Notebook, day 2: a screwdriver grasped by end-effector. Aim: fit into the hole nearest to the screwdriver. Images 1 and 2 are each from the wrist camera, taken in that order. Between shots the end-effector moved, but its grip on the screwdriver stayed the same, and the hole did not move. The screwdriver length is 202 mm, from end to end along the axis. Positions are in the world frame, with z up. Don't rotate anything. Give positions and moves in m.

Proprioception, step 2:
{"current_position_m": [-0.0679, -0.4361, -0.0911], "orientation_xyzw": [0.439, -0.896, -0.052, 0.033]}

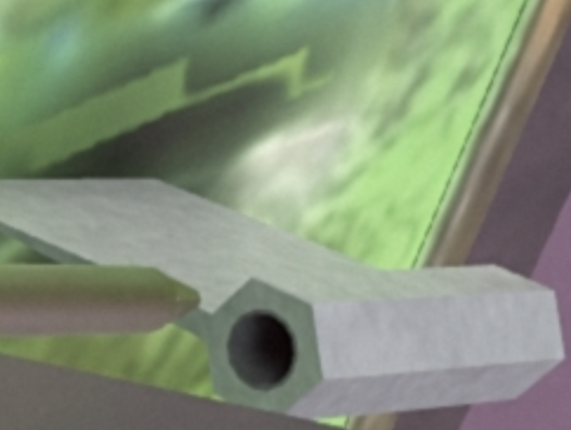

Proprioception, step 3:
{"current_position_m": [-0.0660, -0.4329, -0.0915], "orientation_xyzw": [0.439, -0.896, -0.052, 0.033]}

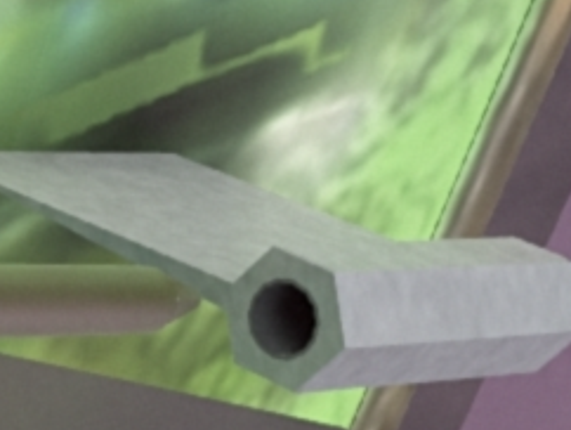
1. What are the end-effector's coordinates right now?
[-0.0660, -0.4329, -0.0915]
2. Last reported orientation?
[0.439, -0.896, -0.052, 0.033]
